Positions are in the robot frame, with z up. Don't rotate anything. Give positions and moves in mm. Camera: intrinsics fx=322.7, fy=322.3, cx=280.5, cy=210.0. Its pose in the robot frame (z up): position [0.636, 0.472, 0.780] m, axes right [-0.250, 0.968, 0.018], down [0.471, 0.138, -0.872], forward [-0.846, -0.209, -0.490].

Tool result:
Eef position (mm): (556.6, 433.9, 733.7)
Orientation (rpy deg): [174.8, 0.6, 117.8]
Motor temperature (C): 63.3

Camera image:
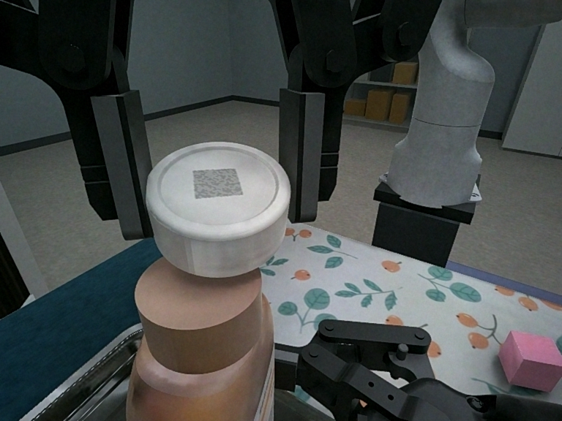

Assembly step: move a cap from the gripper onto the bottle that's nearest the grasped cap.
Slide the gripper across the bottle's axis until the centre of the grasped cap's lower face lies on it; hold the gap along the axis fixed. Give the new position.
(572.0, 432.8, 733.7)

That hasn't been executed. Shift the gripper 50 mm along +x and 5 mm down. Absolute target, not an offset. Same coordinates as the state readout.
(606.6, 433.9, 728.7)
